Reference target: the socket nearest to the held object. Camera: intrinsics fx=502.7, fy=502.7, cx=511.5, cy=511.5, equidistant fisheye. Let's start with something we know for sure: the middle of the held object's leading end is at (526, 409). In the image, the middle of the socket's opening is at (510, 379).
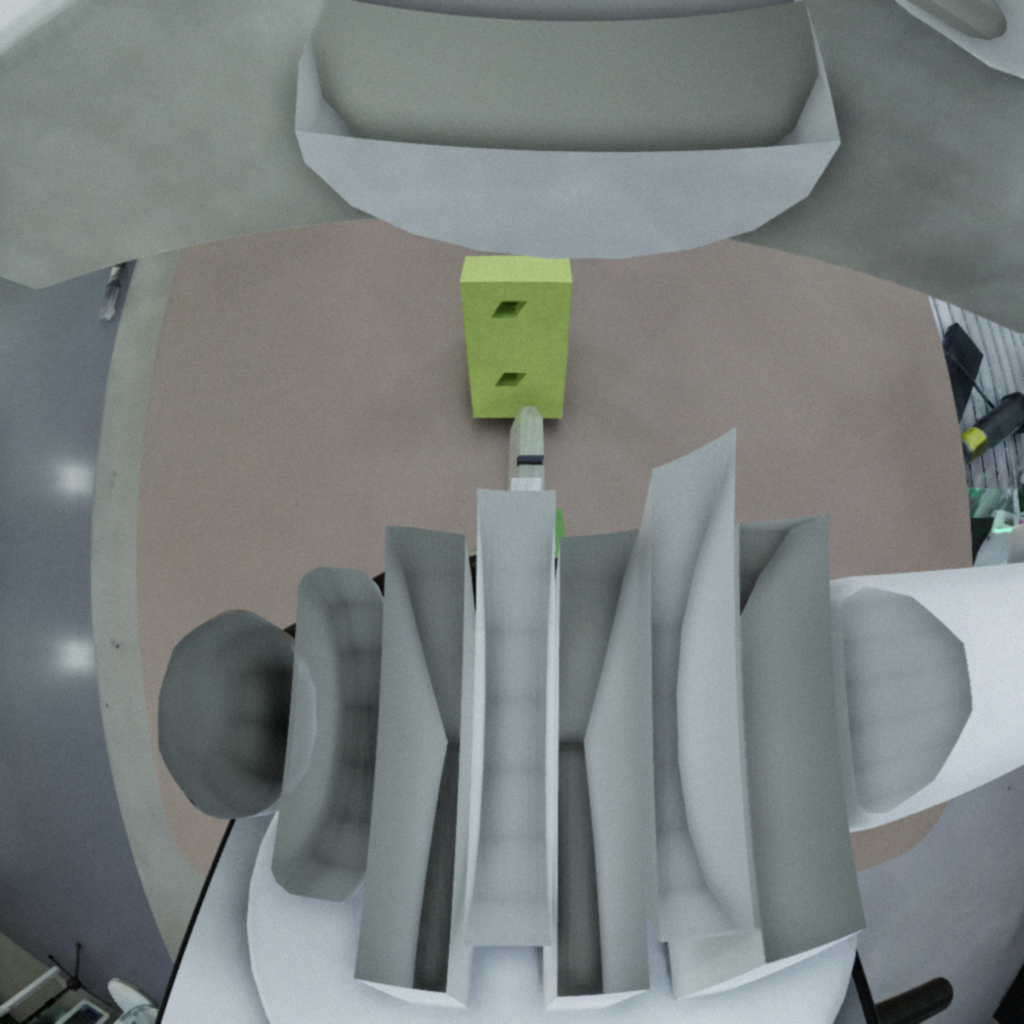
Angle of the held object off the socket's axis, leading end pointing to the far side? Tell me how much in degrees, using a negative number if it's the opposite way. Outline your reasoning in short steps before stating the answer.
If it were straight, the held object would be seen about 44° from end-on
It's seen about 37° from end-on
Its tail end leans 44 - 37 = 7° to the near side, so its leading end points to the far side
=> 7

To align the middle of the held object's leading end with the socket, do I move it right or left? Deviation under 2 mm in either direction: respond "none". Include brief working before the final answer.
Leading end at (526, 409), socket at (510, 379)
Gap along the axis ≈ 11.4 mm
Pushed straight in, it lands at (526, 393)
Its miss has a component of 16.7 px right
Scale that way ≈ 2.02 px/mm
Offset = 16.7 / 2.02 = 8.3 mm
=> Left

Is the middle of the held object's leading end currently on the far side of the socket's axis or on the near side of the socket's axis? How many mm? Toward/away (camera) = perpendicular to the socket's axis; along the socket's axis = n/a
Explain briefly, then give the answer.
Leading end at (526, 409), socket at (510, 379)
Gap along the axis ≈ 11.4 mm
Pushed straight in, it lands at (526, 393)
Its miss has a component of 13.4 px to the far side
Scale that way ≈ 1.51 px/mm
Offset = 13.4 / 1.51 = 8.9 mm
=> 8.9 mm to the far side
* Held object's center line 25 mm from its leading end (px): (526, 442)
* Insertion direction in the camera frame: [0.03, -0.82, 0.57]
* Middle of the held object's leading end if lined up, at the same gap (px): (509, 395)
